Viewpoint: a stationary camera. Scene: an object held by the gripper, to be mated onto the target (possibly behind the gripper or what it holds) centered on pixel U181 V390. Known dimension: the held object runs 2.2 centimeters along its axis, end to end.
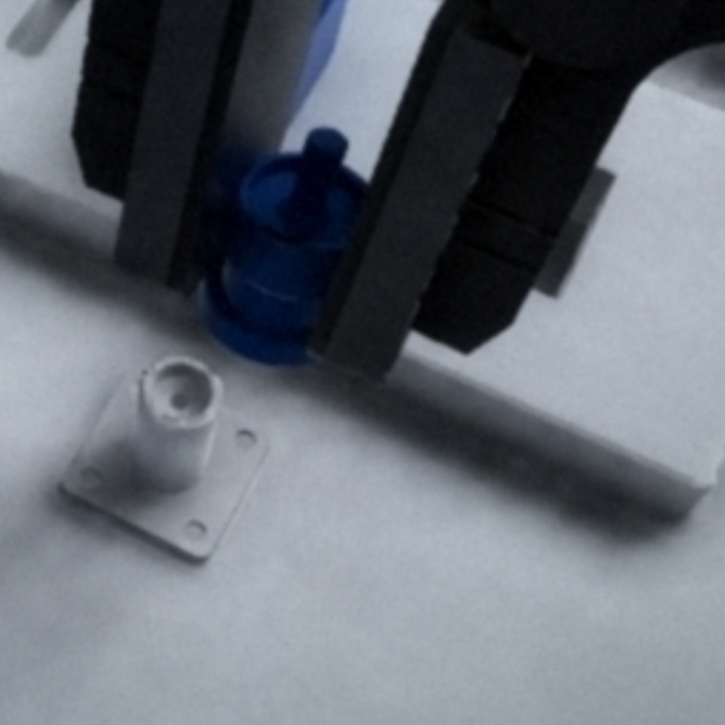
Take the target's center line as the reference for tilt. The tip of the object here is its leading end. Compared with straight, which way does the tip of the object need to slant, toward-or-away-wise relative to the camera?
Away from the camera
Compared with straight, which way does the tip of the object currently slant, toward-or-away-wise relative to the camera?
Toward the camera
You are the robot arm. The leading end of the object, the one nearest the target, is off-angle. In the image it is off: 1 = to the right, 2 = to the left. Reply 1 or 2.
2
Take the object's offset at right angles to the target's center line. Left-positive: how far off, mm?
-6.5 mm
